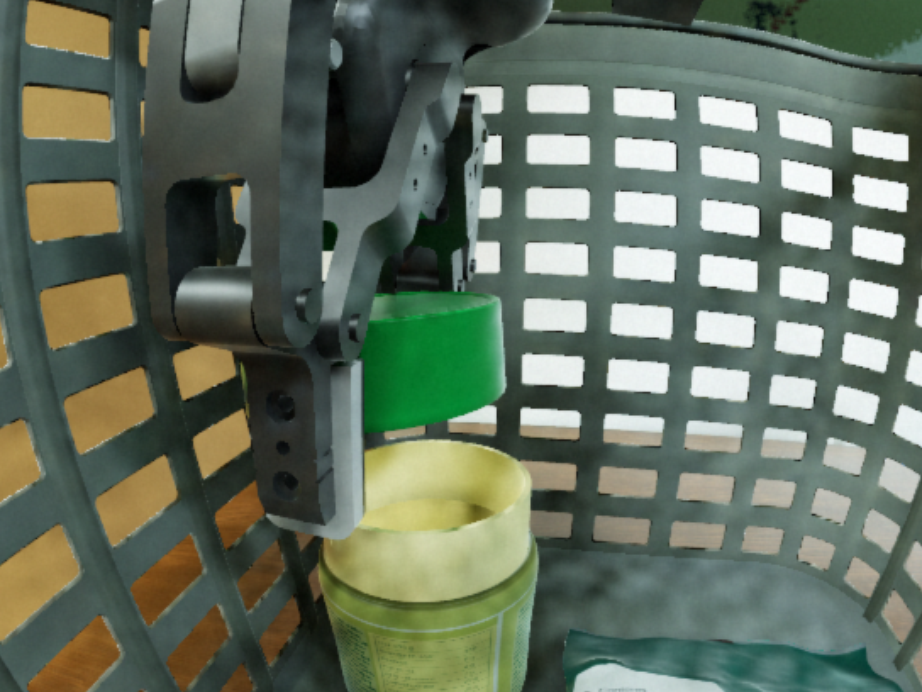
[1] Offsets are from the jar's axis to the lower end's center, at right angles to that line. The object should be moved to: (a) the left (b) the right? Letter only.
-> b
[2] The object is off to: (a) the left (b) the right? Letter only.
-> a
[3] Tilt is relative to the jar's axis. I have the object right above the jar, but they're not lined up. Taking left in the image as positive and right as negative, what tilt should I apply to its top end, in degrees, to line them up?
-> -1.6°
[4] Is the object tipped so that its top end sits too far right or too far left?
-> left
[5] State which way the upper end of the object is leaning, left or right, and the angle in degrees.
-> Left, 1.6 degrees
